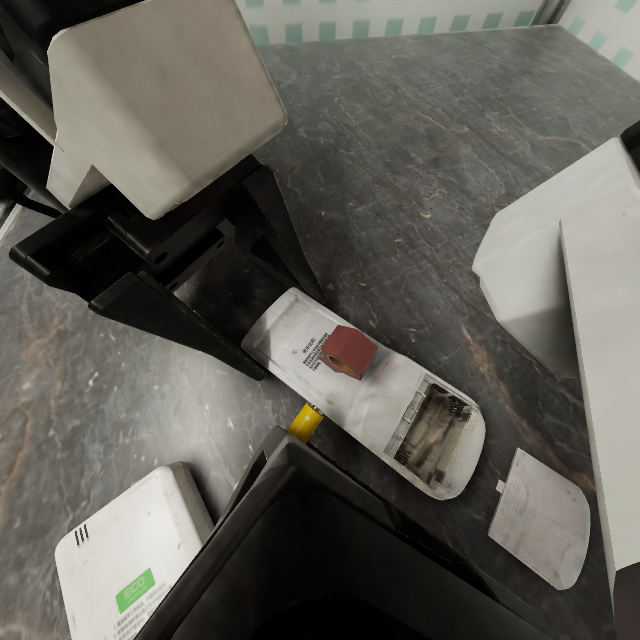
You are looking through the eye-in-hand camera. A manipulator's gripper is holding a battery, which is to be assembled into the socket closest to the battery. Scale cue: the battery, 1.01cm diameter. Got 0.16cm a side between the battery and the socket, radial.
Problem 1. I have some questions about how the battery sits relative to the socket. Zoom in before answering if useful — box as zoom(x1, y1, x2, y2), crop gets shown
zoom(270, 320, 400, 450)
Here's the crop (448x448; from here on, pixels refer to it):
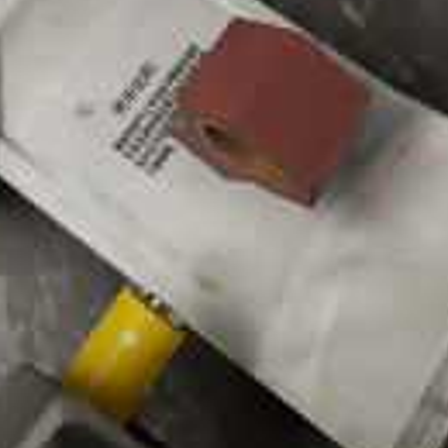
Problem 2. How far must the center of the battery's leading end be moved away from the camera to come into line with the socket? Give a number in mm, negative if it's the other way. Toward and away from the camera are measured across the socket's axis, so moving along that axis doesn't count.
-4.2
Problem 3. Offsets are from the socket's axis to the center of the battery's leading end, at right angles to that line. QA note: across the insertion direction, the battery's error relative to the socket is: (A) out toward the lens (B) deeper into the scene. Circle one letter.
B
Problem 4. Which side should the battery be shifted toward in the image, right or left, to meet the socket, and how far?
Left, 2.1 mm
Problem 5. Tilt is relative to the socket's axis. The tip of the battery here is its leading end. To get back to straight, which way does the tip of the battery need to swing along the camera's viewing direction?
Away from the camera
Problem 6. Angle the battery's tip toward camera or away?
away
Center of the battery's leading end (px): (162, 299)
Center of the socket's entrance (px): (242, 155)
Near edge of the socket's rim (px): (248, 145)
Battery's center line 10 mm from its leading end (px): (117, 363)
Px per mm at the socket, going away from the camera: 1.6
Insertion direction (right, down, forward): [0.59, -0.74, 0.32]
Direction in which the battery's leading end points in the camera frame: [0.60, -0.78, 0.17]
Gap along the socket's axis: 21.4 mm
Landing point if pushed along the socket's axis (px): (251, 169)
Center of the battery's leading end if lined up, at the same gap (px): (150, 288)
